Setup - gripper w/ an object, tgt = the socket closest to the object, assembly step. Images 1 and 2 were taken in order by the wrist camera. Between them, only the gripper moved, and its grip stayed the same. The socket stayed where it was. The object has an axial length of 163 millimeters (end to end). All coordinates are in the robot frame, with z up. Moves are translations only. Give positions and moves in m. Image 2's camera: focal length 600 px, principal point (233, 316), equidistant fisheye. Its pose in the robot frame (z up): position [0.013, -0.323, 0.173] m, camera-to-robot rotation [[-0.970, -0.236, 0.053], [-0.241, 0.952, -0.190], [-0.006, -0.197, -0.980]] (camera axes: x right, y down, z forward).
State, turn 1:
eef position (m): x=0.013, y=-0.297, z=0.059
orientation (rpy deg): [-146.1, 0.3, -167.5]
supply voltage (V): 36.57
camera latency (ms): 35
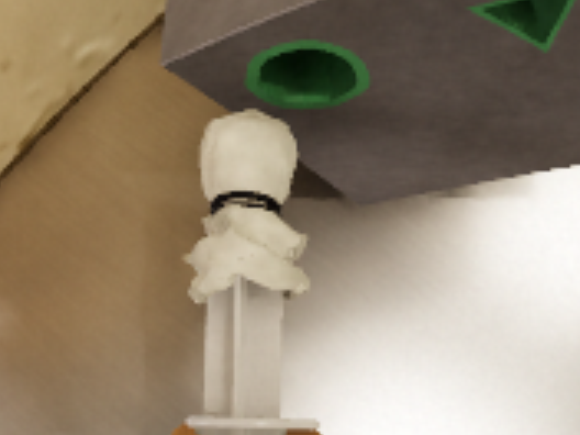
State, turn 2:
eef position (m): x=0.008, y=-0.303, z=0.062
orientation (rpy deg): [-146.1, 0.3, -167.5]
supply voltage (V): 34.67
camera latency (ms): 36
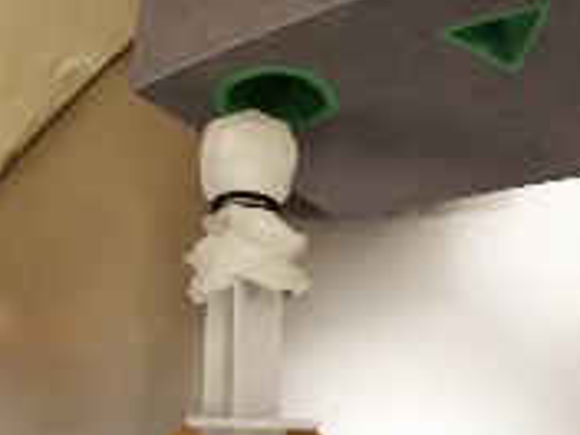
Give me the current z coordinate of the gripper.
0.062
